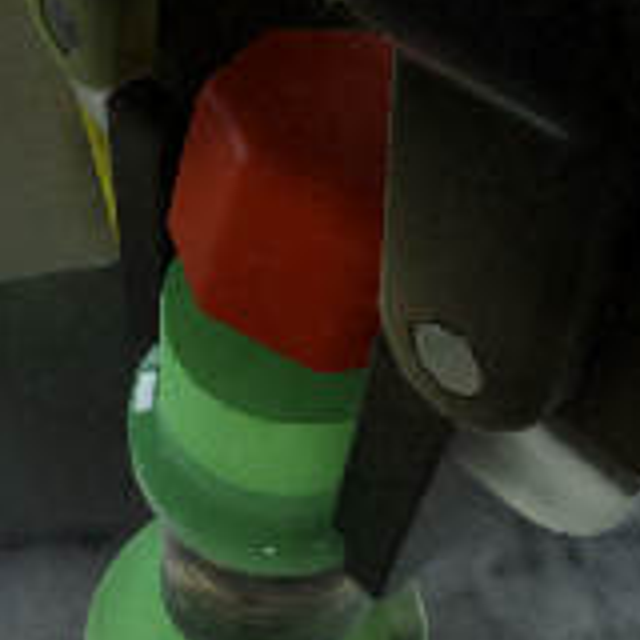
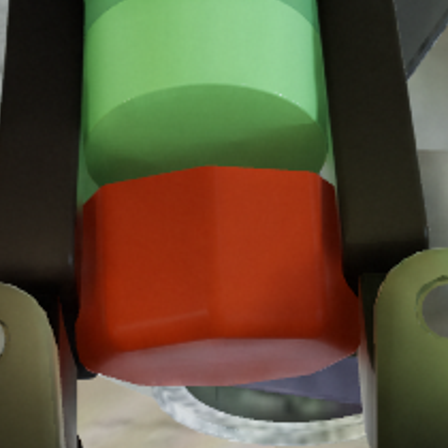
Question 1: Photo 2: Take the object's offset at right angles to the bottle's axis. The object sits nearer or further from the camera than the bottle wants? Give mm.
Further, 2.4 mm.
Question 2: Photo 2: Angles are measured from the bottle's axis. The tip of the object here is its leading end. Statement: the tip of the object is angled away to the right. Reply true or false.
false
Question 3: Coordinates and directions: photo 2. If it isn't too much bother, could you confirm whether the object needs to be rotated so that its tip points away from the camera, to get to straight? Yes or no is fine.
Yes
